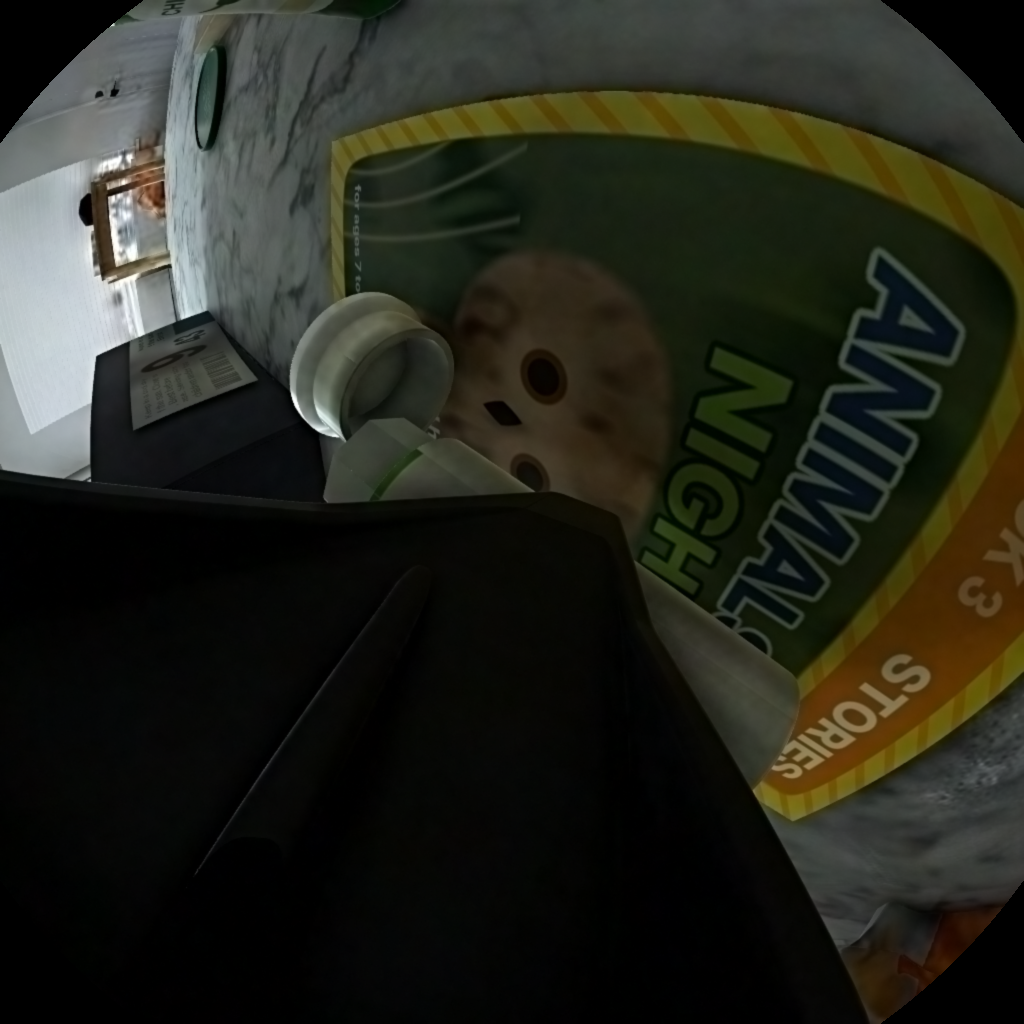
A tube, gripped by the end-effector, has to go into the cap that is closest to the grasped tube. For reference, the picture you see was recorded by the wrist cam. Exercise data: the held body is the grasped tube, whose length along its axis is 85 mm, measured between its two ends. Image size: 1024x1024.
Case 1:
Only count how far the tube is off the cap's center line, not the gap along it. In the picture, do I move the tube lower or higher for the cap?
Move it higher in the picture.
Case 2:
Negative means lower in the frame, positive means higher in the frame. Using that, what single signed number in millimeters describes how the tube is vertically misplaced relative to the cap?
-15 mm
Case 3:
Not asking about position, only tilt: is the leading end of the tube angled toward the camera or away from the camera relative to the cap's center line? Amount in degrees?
Toward, 2°
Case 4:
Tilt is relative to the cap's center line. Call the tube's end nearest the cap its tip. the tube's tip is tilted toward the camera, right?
yes
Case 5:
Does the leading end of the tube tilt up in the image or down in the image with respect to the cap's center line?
Down
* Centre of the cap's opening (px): (401, 395)
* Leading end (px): (371, 468)
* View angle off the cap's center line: 48°
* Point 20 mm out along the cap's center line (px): (469, 445)
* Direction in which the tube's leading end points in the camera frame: [-0.77, -0.55, 0.33]
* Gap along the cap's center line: 4 mm
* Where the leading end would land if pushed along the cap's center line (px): (361, 459)
